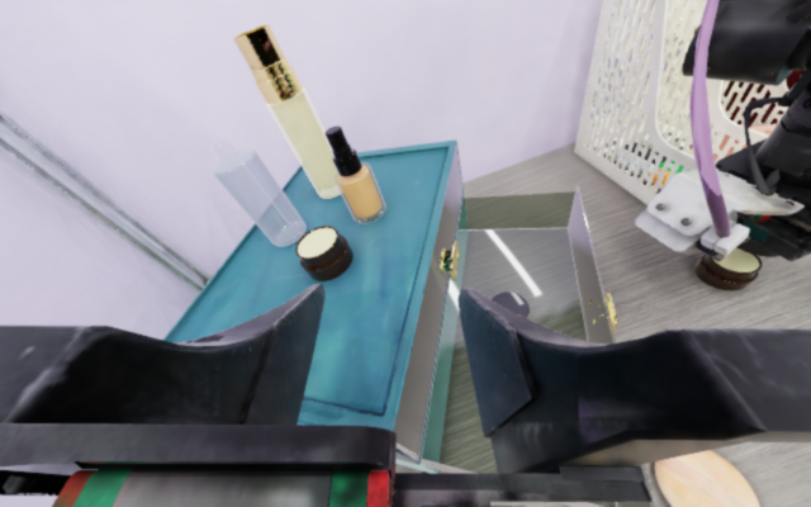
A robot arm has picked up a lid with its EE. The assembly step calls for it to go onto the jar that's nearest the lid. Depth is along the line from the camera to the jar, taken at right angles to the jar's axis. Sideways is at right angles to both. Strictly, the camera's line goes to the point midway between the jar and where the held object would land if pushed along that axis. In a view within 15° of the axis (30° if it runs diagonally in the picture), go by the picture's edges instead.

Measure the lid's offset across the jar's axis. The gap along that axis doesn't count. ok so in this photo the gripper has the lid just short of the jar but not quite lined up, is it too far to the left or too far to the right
too far to the right

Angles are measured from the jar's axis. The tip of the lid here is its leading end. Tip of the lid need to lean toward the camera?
No

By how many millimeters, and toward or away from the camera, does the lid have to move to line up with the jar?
9.9 mm toward the camera.

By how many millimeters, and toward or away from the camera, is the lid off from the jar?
9.9 mm away from the camera.

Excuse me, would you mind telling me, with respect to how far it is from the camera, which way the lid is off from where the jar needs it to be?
Too far from the camera
